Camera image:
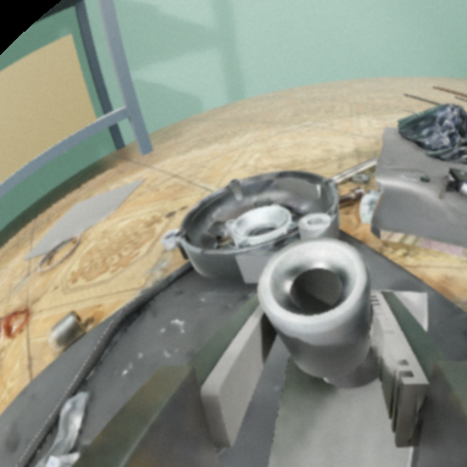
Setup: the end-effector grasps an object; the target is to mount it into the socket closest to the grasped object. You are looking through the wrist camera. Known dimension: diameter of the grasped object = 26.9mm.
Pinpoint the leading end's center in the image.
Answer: (329, 338)

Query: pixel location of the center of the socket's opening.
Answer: (351, 347)

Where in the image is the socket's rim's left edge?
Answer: (311, 350)

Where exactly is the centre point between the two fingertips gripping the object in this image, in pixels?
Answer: (323, 312)

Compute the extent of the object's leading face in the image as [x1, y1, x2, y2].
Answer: [289, 303, 370, 378]

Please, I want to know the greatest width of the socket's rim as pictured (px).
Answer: 83 px

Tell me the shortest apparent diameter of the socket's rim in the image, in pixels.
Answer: 76 px

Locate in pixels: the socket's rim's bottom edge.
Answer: (351, 388)

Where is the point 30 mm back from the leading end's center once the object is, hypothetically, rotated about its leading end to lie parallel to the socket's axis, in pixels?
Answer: (295, 295)

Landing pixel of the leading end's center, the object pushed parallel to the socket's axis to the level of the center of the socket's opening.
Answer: (336, 348)

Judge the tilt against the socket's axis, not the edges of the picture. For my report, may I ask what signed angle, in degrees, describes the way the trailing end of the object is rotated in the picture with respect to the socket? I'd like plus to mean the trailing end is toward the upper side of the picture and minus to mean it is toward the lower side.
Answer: +3°

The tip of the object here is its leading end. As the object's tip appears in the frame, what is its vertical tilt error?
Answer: Tip tilted down

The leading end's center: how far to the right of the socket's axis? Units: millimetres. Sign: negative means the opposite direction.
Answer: -5.3

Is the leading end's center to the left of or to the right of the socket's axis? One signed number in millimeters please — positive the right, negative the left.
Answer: -5.3

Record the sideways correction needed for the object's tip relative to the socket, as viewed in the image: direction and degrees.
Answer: Right, 10°
